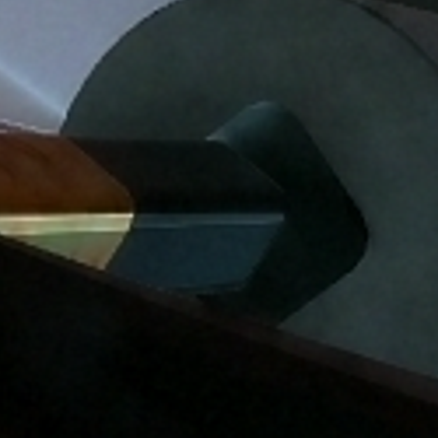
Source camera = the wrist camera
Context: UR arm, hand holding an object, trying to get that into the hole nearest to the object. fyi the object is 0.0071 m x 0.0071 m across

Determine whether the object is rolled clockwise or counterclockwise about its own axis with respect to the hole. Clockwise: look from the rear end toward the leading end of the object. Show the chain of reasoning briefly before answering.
Across its leading end, its midline runs from x=197, y=264 to x=259, y=165
Matched to the hole, that would run from x=185, y=249 to x=272, y=180
So it's rolled about 19° counterclockwise
So: Counterclockwise
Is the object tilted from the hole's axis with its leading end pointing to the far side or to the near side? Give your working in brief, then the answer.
If it were straight, the object would be seen about 22° from end-on
It's seen about 28° from end-on
Its rear end leans 28 - 22 = 6° to the far side, so its leading end points to the near side
So: Near side
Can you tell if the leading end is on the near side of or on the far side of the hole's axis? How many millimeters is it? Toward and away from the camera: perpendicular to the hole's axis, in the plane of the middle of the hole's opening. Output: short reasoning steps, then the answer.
Leading end at x=228, y=215, hole at x=254, y=220
Gap along the axis ≈ 3.4 mm
Pushed straight in, it lands at x=250, y=214
Its miss has a component of 4.3 px to the far side
Scale that way ≈ 15.7 px/mm
Offset = 4.3 / 15.7 = 0.3 mm
So: Far side, 0.3 mm
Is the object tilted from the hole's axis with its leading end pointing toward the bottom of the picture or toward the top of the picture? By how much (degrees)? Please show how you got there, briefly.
Leading end at x=228, y=215
10 mm back along its center line: x=142, y=218
If it were straight, that would be at x=158, y=218
The difference has a component of 1.7 px toward the top of the picture
At about 18.86 px/mm, that's 1.7 / 18.86 = 0.1 mm
Its rear end leans asin(0.1 / 10) = 1° that way, so its leading end points toward the bottom of the picture
So: Down, 1°
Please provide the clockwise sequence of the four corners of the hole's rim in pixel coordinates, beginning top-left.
x=132, y=195, x=275, y=84, x=384, y=246, x=234, y=357
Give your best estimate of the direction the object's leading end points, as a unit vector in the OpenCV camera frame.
[0.52, 0.13, 0.84]
